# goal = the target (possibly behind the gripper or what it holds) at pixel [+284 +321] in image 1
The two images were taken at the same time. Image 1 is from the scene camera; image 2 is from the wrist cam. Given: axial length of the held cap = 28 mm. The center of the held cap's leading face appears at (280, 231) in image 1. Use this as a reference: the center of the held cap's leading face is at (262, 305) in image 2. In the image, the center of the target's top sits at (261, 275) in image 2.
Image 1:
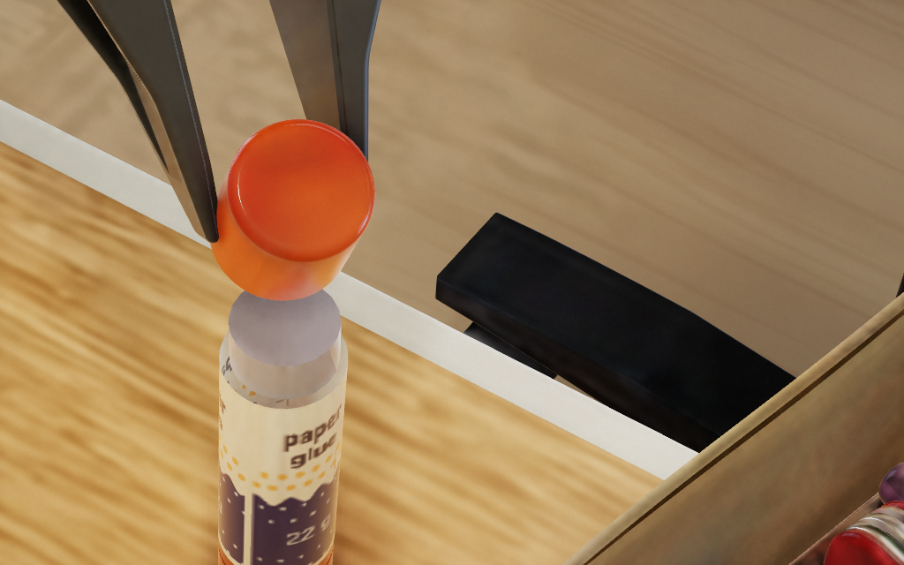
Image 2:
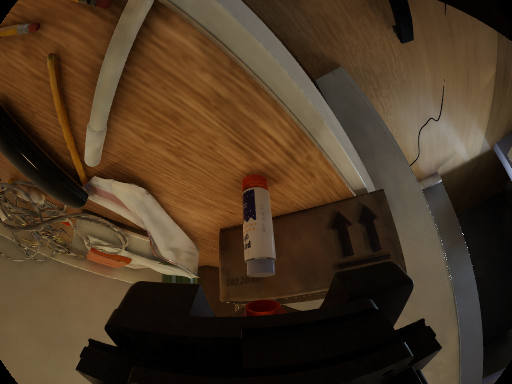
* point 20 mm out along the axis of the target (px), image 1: (285, 256)
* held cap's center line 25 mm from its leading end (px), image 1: (298, 191)
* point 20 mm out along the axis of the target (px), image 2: (262, 299)
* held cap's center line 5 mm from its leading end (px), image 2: (263, 311)
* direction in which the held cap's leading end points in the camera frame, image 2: [-0.05, -0.99, 0.14]
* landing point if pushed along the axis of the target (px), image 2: (261, 274)
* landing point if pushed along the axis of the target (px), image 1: (280, 313)
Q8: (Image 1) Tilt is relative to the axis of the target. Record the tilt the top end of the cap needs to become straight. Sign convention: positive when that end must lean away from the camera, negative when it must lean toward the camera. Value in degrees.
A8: 23°
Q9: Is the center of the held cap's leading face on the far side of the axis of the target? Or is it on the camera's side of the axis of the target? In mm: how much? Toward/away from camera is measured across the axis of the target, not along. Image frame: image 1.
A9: far side, 1.9 mm
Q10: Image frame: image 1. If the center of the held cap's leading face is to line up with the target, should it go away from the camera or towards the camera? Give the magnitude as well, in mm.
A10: towards, 1.9 mm
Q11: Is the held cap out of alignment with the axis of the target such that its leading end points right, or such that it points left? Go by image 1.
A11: left
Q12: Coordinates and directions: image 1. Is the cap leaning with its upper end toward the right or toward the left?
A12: Its upper end is leaning toward the right.
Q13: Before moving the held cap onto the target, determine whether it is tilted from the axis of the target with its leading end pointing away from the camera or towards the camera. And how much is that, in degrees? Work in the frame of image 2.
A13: towards, 24°
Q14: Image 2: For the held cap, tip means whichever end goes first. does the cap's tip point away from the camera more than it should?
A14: no
